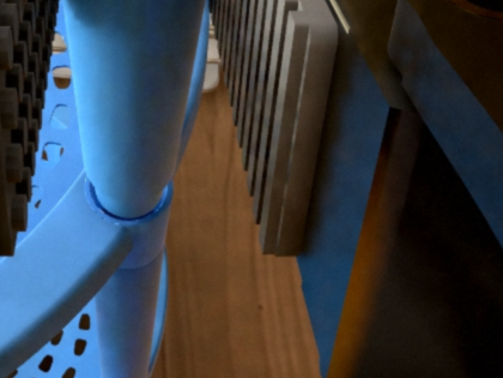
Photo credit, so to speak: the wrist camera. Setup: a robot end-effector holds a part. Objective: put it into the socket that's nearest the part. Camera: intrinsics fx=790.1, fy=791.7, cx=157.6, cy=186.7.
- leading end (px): (129,186)
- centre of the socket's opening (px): (128,185)
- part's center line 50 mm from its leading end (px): (131,97)
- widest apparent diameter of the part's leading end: 69 px
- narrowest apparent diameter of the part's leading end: 64 px
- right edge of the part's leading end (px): (163,186)
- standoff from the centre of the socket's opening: 3.1 mm
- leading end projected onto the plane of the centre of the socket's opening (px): (129,191)
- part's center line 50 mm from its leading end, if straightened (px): (132,64)
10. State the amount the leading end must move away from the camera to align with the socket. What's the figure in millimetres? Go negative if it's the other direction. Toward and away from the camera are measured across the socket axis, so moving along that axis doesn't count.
1.8
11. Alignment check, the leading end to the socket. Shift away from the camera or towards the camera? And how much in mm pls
away, 1.8 mm
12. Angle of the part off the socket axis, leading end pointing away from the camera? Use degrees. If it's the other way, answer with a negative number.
8
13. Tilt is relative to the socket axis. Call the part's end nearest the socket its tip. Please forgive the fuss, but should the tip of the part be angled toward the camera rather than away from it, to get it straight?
Yes
